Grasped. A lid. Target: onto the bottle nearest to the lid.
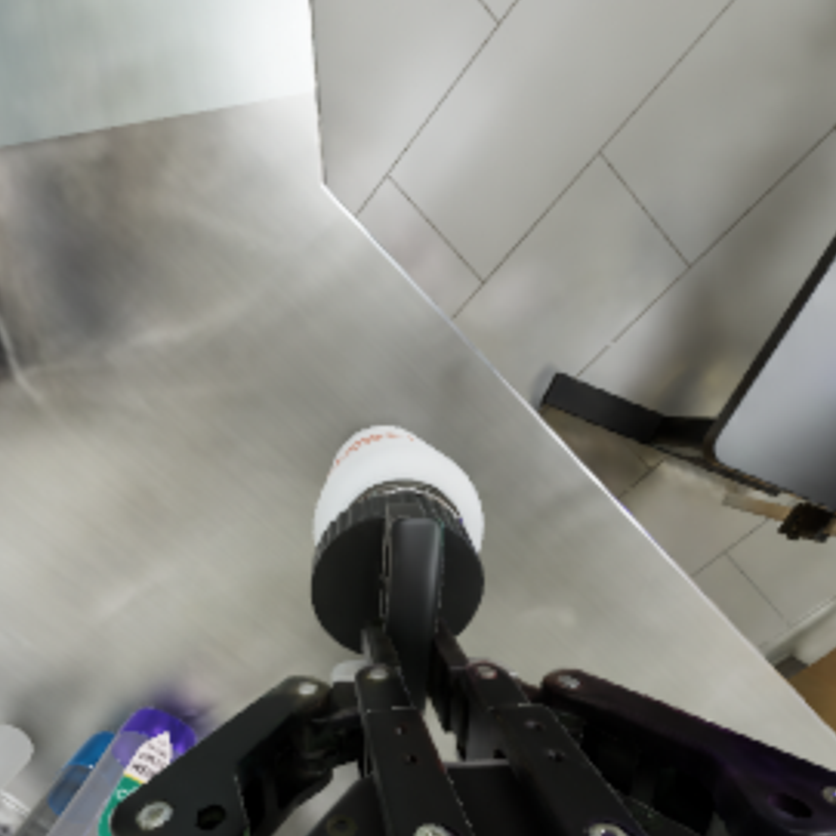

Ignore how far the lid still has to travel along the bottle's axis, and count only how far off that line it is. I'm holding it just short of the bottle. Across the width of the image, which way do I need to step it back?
To the right.
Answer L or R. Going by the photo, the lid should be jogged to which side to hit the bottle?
R
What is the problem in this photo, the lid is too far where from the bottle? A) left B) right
A
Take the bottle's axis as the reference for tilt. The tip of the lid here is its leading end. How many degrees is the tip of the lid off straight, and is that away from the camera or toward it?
10°, toward the camera
